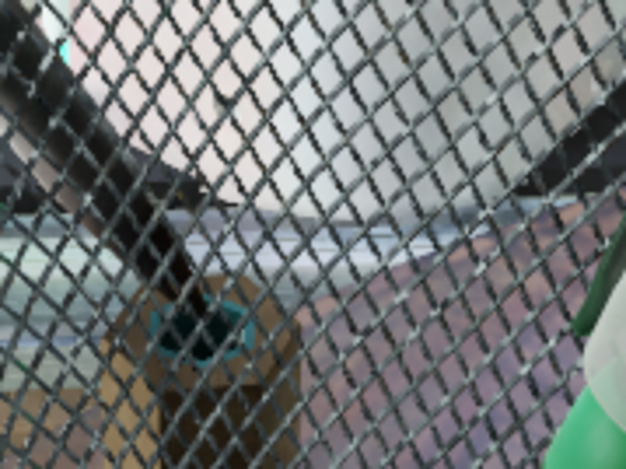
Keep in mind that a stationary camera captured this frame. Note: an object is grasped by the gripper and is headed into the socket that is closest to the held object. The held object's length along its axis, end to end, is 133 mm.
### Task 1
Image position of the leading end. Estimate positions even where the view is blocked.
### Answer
(204, 319)
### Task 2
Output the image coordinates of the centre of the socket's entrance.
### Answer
(201, 329)
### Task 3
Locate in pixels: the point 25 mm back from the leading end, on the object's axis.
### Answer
(75, 150)
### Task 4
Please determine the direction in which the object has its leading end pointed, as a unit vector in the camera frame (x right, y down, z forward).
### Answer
[0.42, 0.67, 0.61]
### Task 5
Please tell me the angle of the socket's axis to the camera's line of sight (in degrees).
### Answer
49.5 degrees
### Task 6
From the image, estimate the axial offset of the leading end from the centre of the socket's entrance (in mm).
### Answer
1.7 mm
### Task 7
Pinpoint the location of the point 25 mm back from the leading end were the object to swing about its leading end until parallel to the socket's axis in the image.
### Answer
(203, 117)
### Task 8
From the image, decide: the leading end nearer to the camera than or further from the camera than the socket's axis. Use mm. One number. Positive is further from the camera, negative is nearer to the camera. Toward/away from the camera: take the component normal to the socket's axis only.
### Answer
-0.3
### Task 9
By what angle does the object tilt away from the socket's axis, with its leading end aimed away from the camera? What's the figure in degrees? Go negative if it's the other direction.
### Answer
2.6
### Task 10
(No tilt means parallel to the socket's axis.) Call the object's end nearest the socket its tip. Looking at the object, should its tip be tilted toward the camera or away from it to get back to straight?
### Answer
toward
